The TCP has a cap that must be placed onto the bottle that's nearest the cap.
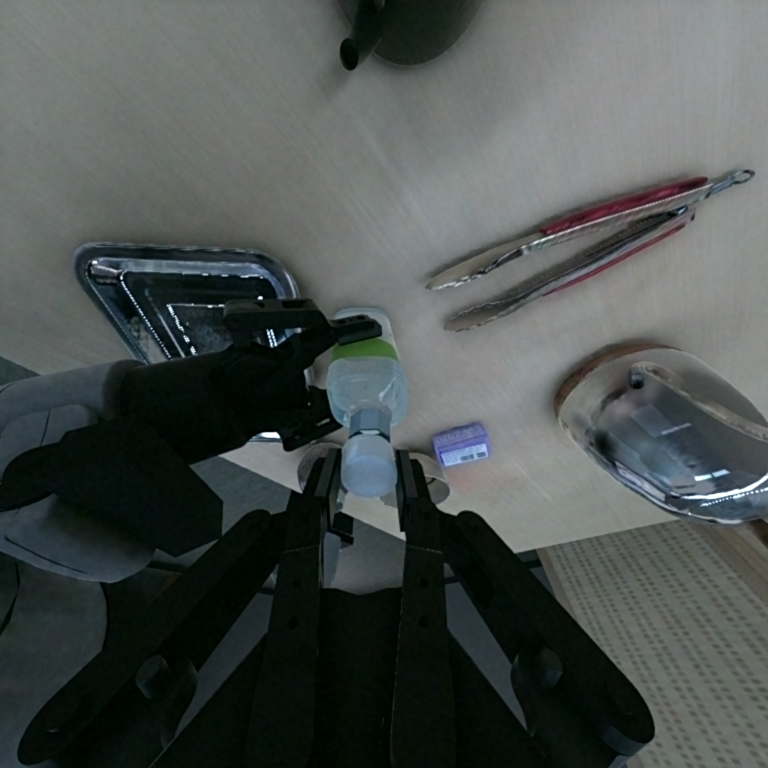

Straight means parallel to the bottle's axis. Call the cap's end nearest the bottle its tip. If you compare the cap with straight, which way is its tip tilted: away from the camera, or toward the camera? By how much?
Away from the camera, 15 degrees
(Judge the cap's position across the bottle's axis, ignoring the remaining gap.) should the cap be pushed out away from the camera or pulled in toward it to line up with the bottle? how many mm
pulled in toward the camera, 5 mm
